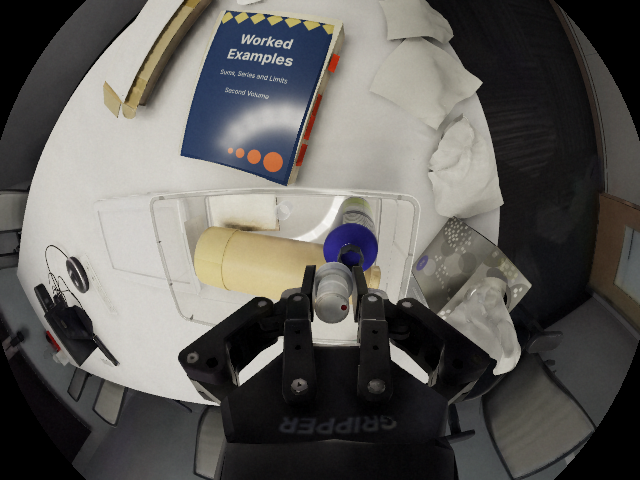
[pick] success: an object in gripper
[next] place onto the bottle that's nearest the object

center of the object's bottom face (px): [333, 280]
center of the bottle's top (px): [350, 261]
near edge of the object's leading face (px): [333, 261]
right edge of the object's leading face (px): [352, 279]
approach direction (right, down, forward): [0.09, -0.36, 0.93]
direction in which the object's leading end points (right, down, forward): [0.04, -0.16, 0.99]
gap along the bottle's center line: 29.5 mm
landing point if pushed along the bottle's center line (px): [334, 262]

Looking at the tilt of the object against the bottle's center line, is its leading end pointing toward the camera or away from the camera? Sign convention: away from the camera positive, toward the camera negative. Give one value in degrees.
12.1

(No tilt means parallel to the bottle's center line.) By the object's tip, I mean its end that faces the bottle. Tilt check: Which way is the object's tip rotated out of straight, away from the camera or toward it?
The tip is rotated 12.1° away from the camera.

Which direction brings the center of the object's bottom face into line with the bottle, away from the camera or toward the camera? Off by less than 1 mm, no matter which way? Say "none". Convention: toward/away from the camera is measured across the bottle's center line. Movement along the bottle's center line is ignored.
none

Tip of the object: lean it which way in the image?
Right
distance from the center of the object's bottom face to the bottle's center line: 13.3 mm
